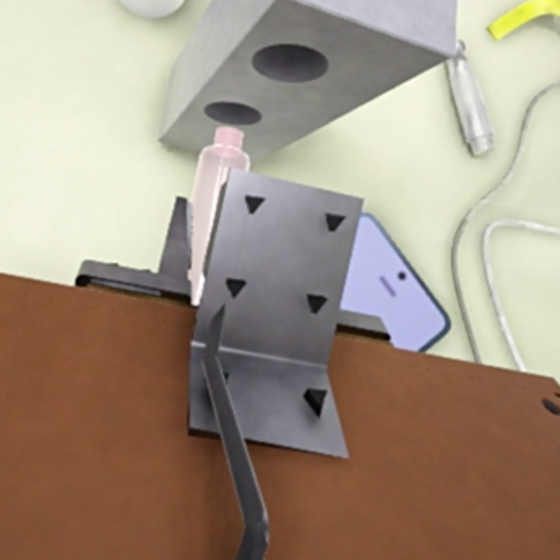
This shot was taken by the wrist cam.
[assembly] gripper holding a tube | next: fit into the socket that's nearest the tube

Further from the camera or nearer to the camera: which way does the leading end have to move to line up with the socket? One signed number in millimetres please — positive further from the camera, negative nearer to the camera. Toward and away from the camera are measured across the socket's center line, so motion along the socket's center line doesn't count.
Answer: -2.8

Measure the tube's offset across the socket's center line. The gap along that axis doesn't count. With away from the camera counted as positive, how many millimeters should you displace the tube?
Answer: -2.8 mm

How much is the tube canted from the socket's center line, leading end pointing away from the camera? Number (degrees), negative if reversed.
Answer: -1

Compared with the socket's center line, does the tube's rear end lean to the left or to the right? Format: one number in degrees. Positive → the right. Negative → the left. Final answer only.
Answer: -2

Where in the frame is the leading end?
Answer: [229, 131]

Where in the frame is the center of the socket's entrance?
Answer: [232, 114]

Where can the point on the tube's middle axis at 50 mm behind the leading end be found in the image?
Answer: [207, 254]

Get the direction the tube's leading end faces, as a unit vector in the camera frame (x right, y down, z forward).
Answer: [0.19, -0.96, 0.21]

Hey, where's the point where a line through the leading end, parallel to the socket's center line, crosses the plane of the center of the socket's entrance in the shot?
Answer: [232, 116]

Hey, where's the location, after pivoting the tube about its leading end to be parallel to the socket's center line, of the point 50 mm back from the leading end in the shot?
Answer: [211, 254]
